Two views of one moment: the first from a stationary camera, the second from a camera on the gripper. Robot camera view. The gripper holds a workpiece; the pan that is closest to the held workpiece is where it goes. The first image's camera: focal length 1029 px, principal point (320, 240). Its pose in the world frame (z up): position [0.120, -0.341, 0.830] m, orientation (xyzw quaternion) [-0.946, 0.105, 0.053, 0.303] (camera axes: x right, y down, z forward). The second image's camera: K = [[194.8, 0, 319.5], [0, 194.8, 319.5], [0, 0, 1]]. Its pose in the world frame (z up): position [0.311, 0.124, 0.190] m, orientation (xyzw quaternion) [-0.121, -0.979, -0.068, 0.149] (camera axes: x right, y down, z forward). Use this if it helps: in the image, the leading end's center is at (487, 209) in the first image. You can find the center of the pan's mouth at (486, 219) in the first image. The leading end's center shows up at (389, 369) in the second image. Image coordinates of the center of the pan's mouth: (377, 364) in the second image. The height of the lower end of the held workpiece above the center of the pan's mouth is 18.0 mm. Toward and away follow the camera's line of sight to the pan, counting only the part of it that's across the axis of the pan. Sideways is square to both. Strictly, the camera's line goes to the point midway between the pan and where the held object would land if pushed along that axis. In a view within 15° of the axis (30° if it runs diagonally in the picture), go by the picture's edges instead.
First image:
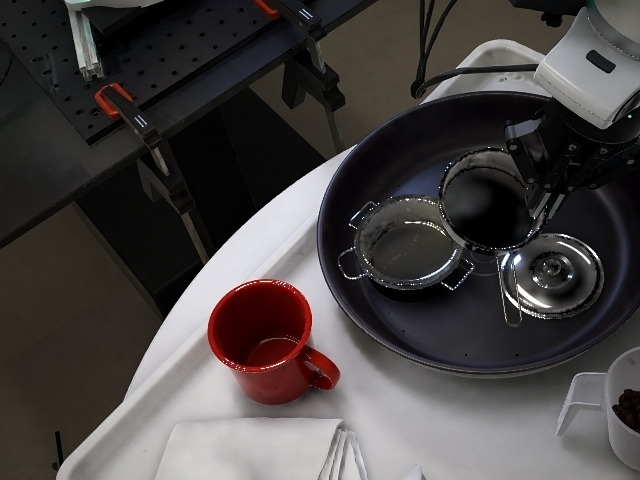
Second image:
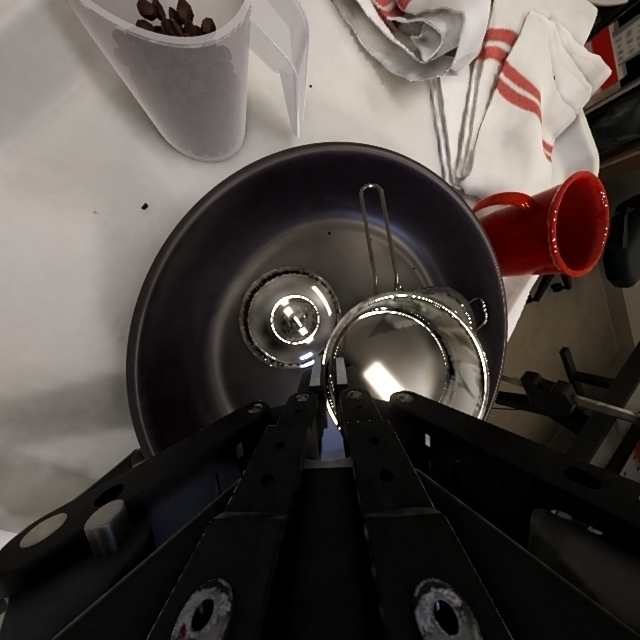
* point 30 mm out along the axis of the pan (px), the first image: (485, 199)
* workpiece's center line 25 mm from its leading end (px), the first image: (494, 198)
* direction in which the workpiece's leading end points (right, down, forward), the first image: [-0.09, 0.36, 0.93]
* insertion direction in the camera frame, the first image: [0.16, 0.56, 0.81]
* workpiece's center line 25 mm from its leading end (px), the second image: (407, 374)
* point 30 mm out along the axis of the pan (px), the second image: (404, 378)
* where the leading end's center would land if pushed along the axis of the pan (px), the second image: (374, 361)
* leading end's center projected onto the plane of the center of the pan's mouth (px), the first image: (488, 221)

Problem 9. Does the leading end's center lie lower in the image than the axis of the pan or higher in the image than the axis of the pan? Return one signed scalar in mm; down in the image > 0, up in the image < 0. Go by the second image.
-1.1

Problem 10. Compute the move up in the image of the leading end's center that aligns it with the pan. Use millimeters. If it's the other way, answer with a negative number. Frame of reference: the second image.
-1.1

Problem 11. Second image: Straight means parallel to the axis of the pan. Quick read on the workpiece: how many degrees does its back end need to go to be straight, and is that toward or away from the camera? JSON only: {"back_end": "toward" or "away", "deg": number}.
{"back_end": "away", "deg": 19}

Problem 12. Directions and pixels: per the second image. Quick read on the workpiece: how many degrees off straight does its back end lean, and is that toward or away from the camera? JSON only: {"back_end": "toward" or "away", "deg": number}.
{"back_end": "toward", "deg": 19}

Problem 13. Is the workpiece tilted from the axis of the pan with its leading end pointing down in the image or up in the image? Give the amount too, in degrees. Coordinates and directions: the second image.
down, 4 degrees

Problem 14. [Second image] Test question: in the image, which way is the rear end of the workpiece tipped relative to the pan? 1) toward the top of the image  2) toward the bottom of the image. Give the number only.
1

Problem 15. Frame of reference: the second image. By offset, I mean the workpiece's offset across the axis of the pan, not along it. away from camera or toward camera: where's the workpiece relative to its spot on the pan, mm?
toward camera, 3.0 mm

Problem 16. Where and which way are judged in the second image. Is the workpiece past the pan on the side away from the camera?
No

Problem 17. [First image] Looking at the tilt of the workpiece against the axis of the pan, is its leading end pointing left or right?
left
